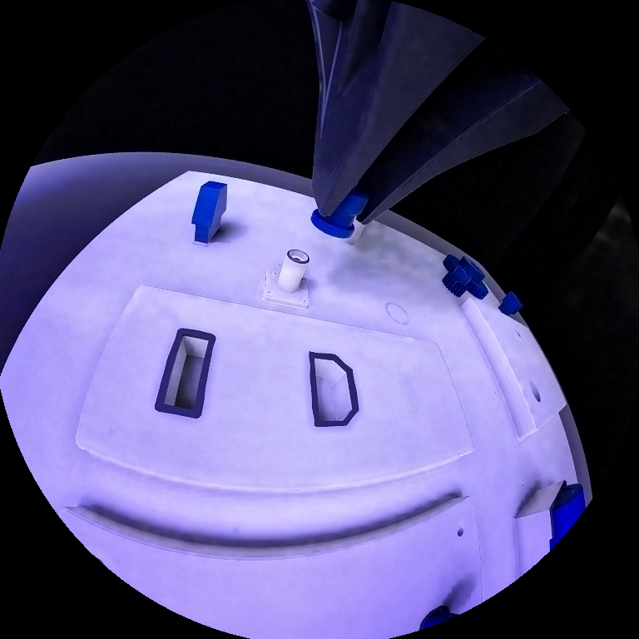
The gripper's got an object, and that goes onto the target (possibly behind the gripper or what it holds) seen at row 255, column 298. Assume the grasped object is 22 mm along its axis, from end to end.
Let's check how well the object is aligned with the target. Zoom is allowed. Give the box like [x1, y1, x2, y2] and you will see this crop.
[270, 170, 390, 290]
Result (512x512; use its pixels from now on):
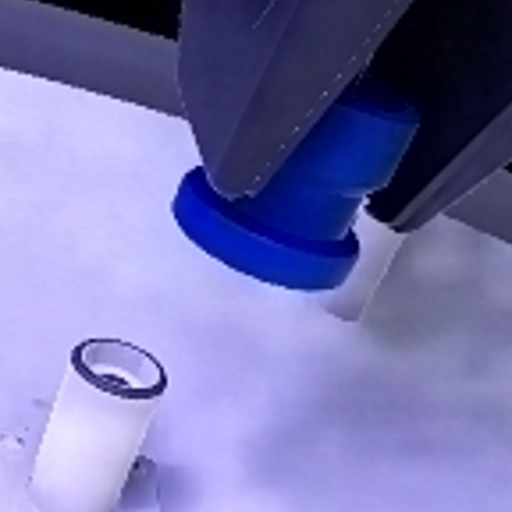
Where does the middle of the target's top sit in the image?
x=121, y=363
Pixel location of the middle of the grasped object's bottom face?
x=258, y=243
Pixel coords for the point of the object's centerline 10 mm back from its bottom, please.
x=312, y=132
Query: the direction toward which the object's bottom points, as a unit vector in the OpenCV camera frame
[-0.36, 0.62, 0.69]
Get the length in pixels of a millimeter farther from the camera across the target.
6.0
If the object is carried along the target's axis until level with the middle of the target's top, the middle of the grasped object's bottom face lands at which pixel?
x=193, y=386
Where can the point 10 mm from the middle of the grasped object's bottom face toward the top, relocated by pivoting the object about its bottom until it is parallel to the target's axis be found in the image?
x=311, y=131
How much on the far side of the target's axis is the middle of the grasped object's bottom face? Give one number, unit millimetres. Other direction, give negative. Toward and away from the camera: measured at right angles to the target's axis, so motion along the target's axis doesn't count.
+1.1
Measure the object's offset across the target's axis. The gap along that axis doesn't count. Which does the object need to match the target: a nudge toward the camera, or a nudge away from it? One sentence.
It needs a nudge toward the camera.
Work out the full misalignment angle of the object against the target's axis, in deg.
1°
